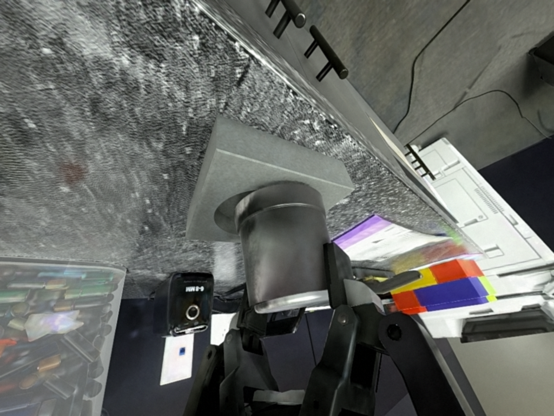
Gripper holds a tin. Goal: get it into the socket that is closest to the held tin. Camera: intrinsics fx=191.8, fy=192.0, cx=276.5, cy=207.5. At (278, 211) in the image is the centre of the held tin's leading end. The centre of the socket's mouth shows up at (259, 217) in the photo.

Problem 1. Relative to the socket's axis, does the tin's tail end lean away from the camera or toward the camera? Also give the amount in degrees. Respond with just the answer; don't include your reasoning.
Away, 1°
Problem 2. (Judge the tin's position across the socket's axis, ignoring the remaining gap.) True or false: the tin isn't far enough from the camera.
True
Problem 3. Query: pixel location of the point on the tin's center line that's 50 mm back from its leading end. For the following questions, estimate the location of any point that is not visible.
(290, 271)
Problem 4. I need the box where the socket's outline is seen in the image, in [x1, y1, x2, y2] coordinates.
[213, 189, 303, 236]
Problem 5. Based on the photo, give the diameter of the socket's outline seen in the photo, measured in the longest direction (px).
90 px
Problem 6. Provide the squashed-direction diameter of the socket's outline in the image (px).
46 px
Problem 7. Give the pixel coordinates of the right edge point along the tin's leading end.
(322, 204)
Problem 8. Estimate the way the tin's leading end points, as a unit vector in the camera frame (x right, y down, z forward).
[-0.15, -0.85, 0.51]
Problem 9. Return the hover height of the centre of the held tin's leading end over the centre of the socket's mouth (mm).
3.3 mm
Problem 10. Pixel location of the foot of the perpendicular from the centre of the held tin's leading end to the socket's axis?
(260, 220)
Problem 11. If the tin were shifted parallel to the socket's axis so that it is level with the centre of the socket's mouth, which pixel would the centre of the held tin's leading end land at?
(278, 207)
